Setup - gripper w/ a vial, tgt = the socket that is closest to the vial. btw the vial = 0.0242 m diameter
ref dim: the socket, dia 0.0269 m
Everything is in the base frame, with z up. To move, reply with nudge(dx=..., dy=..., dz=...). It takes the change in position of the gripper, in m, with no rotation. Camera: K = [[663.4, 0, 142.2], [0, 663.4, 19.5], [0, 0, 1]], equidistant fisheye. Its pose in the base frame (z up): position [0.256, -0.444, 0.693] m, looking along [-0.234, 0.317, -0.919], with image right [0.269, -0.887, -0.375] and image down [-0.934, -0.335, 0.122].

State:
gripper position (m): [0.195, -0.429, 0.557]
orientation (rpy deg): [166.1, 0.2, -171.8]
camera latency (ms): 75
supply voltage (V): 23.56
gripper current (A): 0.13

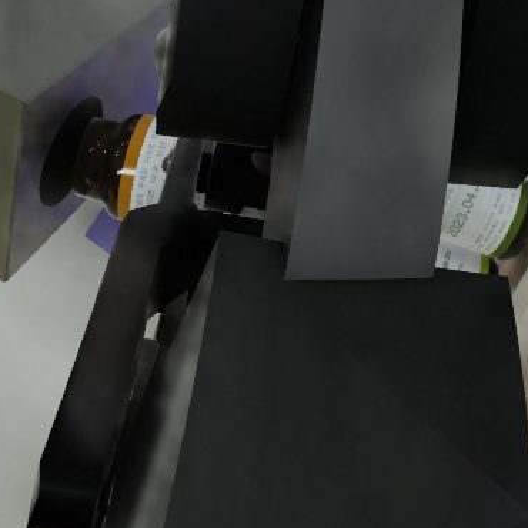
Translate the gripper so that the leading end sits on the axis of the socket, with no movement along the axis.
nudge(dx=0.001, dy=0.000, dz=0.002)

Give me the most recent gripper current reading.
0.13 A
